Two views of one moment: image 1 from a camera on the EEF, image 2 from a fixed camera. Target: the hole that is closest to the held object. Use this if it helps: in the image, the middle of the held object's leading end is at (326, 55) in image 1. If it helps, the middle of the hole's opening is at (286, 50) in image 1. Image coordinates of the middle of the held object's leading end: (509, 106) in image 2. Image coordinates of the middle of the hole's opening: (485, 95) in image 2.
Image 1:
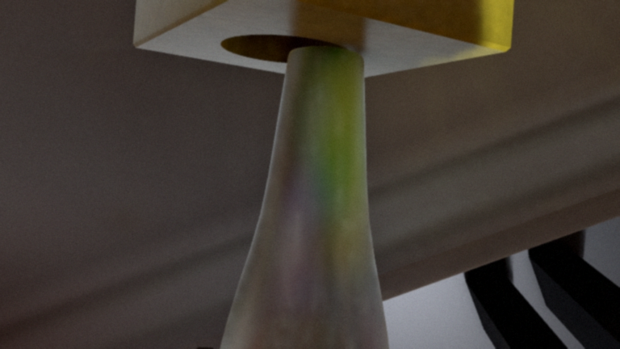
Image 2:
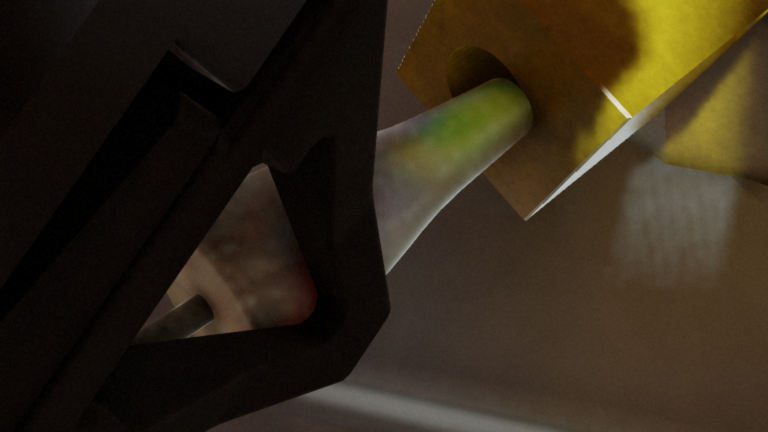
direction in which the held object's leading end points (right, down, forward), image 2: [0.73, -0.49, 0.48]
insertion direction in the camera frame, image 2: [0.72, -0.53, 0.44]
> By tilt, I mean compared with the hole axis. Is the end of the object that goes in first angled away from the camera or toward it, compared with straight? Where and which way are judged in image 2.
away
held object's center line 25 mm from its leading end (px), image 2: (413, 169)
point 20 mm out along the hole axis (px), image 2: (411, 147)
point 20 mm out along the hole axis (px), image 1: (277, 176)
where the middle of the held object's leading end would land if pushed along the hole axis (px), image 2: (510, 105)
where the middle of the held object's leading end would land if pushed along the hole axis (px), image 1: (326, 52)
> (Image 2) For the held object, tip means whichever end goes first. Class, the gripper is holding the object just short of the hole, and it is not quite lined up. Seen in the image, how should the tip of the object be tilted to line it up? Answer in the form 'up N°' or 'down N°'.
up 2°
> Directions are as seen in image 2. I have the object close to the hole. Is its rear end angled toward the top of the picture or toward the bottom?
Top
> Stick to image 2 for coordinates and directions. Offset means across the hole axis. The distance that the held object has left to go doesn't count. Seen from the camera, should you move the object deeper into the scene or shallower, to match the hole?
Deeper
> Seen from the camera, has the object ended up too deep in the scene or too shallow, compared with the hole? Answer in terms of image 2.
Too shallow
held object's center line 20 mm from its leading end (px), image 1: (317, 182)
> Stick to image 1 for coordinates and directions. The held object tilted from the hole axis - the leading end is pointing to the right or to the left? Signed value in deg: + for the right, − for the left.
0
